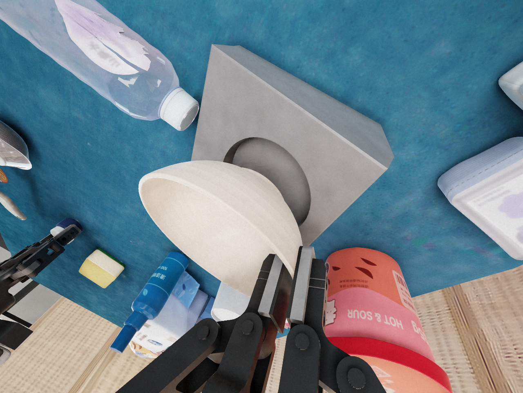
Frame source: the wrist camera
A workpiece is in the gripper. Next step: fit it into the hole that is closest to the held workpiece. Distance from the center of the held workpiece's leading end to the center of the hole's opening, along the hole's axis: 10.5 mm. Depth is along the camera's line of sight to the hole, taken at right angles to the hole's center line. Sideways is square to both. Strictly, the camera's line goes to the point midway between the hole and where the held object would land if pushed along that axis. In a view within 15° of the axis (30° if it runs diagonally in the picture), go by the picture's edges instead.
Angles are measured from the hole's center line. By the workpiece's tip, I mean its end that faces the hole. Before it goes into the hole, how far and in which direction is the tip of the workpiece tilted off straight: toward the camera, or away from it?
8° toward the camera
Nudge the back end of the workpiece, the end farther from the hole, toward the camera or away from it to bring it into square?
Toward the camera
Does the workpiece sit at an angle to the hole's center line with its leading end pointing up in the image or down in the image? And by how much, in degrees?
14 degrees up
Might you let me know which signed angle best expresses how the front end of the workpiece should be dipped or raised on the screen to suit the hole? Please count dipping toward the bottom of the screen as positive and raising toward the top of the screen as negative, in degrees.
+14°
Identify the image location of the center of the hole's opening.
(260, 189)
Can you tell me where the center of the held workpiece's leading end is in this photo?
(252, 196)
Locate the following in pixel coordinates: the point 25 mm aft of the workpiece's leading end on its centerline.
(234, 218)
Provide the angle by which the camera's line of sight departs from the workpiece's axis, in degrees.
56
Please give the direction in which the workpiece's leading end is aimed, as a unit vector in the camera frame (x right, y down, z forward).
[0.50, -0.65, 0.58]
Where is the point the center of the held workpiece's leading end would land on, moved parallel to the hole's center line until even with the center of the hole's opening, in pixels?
(260, 190)
